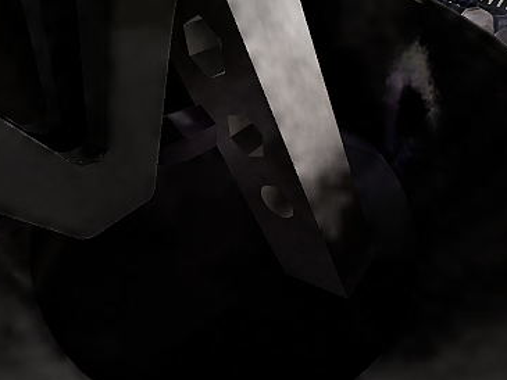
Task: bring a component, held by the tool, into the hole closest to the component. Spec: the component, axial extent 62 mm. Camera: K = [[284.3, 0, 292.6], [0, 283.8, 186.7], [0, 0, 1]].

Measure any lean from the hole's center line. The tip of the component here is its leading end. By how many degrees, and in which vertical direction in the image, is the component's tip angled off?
5° down

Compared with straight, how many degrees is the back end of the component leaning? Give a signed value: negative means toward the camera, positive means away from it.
-6°

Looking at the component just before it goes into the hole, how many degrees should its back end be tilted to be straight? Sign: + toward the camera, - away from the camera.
-6°

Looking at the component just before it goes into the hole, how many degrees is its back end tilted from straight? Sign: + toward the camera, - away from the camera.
+6°

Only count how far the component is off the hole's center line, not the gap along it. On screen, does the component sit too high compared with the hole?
Yes

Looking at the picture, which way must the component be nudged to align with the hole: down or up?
Down

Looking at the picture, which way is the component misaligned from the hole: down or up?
Up
